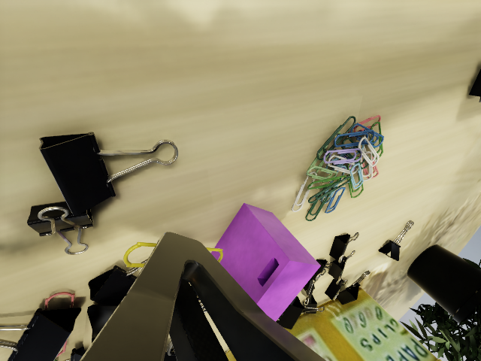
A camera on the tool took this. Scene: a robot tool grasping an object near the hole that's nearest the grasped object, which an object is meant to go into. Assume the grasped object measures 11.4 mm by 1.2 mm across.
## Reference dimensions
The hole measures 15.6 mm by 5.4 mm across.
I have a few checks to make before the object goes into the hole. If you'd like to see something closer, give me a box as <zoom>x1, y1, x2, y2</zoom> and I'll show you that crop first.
<zoom>190, 200, 300, 310</zoom>
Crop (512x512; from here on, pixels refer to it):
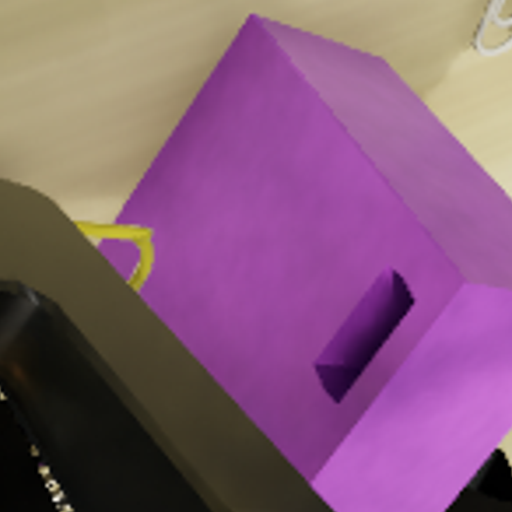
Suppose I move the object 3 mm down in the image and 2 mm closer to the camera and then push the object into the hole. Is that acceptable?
Not yet. Swing the object's back end 4° up in the image and 6° farther from the camera, pivoting on its leading end. Twist it 3° clockwise, as seen from its back end. Then make that move, and guide it straight in.
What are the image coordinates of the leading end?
(144, 278)
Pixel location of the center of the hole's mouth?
(362, 333)
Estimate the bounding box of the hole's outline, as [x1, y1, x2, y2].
[310, 260, 418, 408]
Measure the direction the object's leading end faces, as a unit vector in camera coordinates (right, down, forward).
[0.67, 0.27, 0.69]
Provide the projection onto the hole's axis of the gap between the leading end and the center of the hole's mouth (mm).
28
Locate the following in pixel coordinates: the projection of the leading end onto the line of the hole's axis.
(156, 311)
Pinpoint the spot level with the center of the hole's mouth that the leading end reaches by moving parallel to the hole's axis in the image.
(347, 305)
